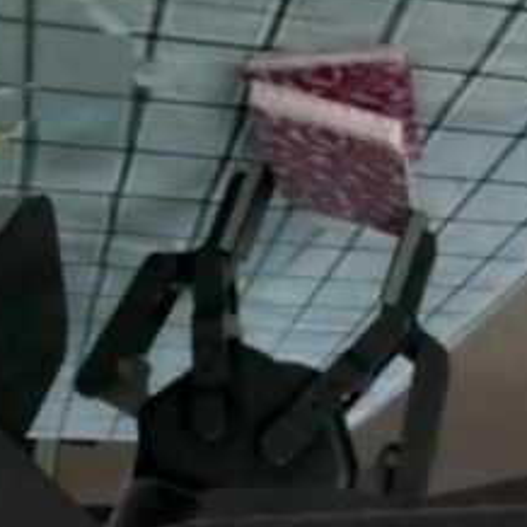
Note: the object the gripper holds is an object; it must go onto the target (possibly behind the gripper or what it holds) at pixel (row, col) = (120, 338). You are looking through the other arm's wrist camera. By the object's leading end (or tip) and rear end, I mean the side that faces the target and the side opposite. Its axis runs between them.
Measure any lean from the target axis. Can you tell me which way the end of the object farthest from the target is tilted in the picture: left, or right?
Left

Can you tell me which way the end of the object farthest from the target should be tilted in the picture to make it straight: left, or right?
Right
